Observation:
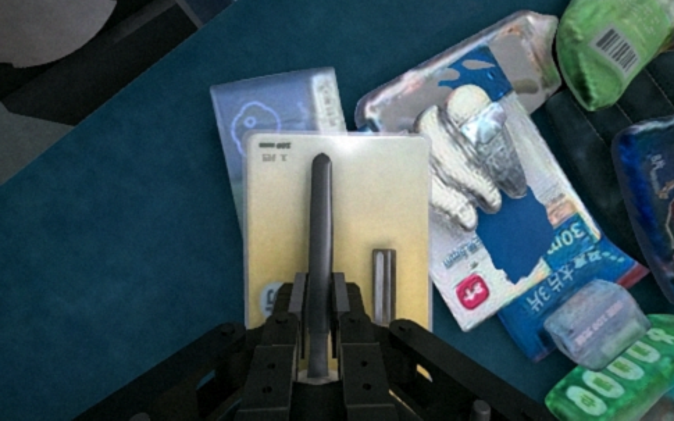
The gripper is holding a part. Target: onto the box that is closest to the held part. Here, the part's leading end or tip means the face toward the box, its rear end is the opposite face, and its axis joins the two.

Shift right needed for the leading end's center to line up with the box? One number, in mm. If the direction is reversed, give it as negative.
-12.3
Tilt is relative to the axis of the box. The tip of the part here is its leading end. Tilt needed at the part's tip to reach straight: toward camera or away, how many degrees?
Toward, 4°
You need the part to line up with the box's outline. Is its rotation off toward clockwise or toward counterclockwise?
It's off toward clockwise.
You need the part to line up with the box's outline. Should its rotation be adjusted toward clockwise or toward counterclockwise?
It should be adjusted toward counterclockwise.
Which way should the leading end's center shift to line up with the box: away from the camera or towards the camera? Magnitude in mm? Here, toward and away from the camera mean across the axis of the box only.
1.2 mm away
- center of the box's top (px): [316, 293]
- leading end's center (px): [339, 314]
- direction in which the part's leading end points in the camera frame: [-0.09, 0.01, 1.00]
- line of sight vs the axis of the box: 18°
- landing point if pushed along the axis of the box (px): [335, 290]
